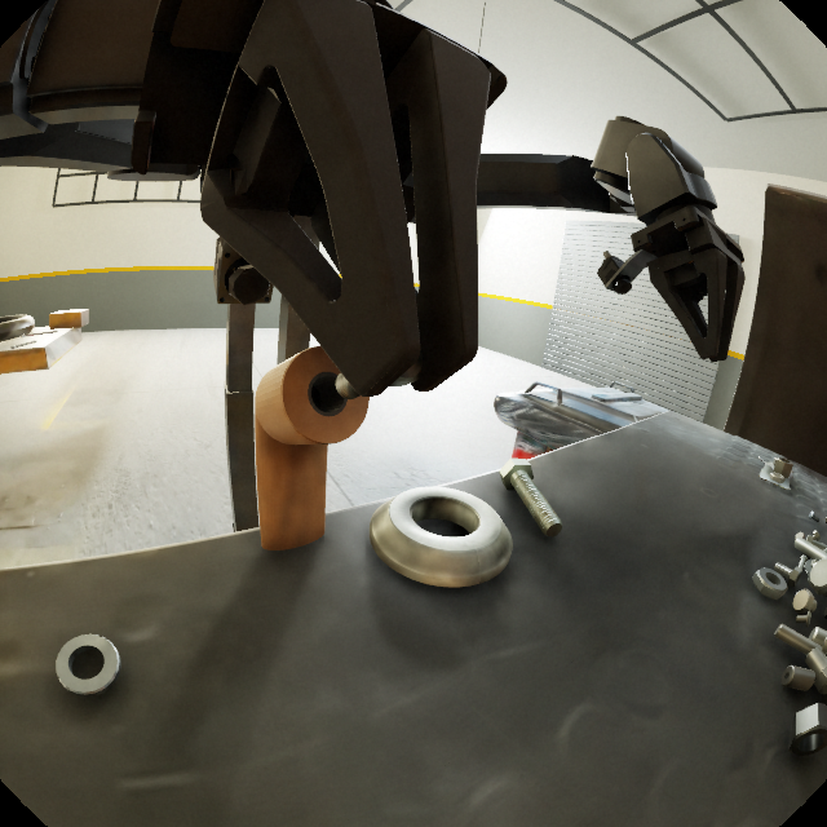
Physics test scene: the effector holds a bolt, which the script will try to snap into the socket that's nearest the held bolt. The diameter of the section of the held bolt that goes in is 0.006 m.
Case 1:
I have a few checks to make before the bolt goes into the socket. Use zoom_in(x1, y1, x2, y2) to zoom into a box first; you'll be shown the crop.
zoom_in(270, 320, 400, 450)
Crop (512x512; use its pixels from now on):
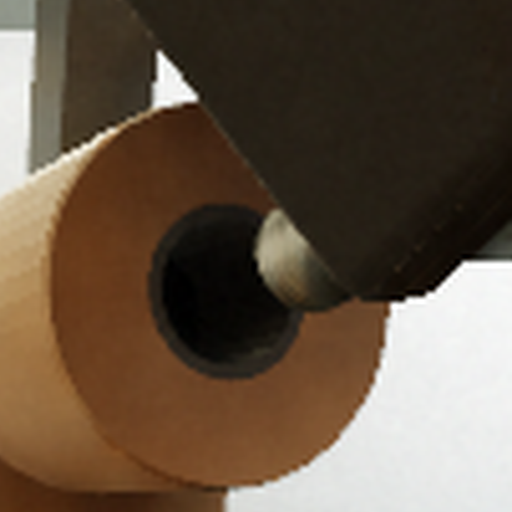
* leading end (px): [299, 261]
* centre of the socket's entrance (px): [228, 291]
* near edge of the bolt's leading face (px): [250, 275]
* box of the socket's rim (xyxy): [161, 217, 293, 366]
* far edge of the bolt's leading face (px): [346, 249]
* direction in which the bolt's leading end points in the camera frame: [-0.58, 0.18, 0.80]
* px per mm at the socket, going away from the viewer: 15.2
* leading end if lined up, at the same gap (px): [304, 271]
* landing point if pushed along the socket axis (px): [224, 282]
